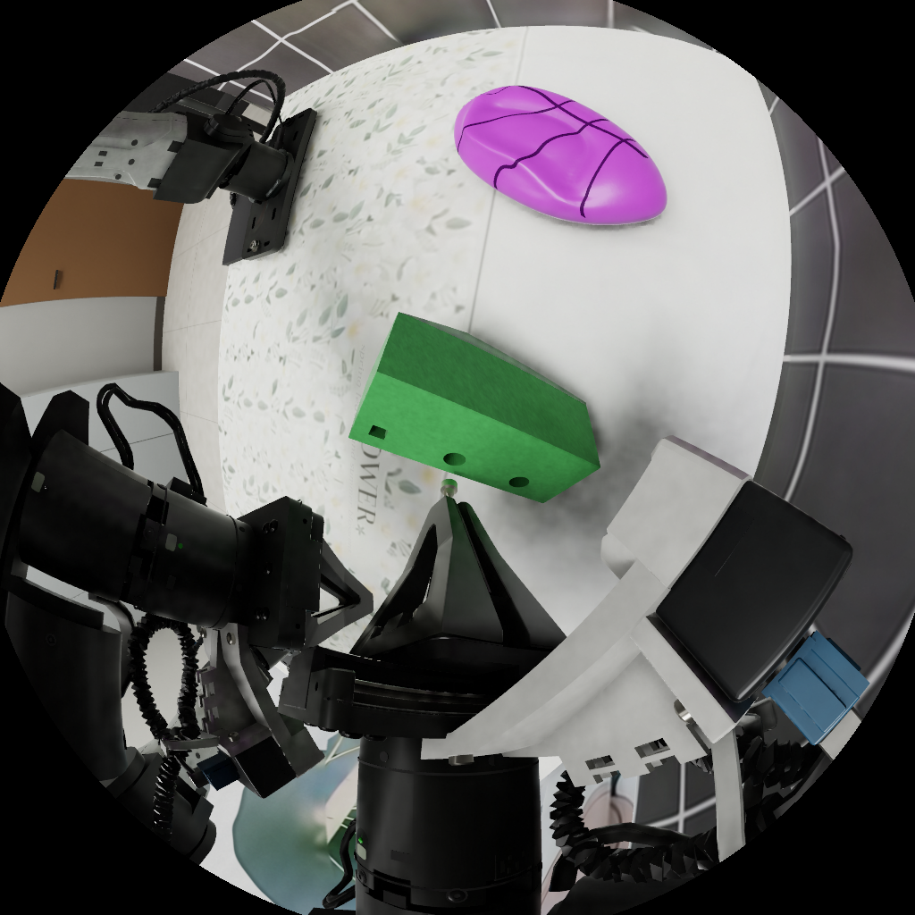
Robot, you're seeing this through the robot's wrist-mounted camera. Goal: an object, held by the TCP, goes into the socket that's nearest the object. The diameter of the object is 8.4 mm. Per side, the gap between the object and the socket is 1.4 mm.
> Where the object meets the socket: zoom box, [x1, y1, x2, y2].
[400, 420, 500, 520]
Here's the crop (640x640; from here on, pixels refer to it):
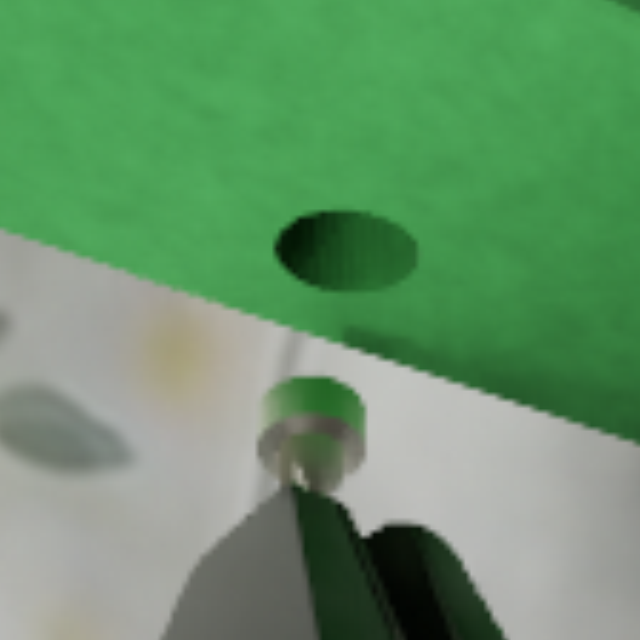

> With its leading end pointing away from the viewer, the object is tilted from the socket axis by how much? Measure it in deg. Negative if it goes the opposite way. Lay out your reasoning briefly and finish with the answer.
If it were straight, the object would be seen about 60° from end-on
It's seen about 47° from end-on
Its tail end leans 60 - 47 = 13° toward the viewer, so its leading end points away from the viewer
So: 13

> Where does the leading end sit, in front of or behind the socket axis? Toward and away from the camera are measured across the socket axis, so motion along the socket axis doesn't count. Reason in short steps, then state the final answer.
Leading end at [311, 412], socket at [347, 252]
Gap along the axis ≈ 8.9 mm
Pushed straight in, it lands at [319, 316]
Its miss has a component of 66.2 px away from the viewer
Scale that way ≈ 7.05 px/mm
Offset = 66.2 / 7.05 = 9.4 mm
So: Behind

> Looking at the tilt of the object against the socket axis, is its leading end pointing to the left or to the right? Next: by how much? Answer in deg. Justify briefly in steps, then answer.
Leading end at [311, 412]
10 mm back along its center line: [310, 510]
If it were straight, that would be at [302, 526]
The difference has a component of 7.2 px to the right
At about 13.3 px/mm, that's 7.2 / 13.3 = 0.5 mm
Its tail end leans asin(0.5 / 10) = 3° that way, so its leading end points to the left
So: Left, 3 degrees

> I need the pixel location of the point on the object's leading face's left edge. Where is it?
[257, 410]

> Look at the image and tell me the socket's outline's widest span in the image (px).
144 px

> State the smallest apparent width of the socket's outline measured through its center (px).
82 px

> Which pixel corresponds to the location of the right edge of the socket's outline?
[419, 258]

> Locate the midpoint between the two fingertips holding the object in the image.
[323, 549]

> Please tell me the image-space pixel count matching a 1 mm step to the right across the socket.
13.1

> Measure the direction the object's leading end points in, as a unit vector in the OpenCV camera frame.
[-0.01, -0.67, 0.74]

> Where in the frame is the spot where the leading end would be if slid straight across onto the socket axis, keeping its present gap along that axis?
[339, 351]
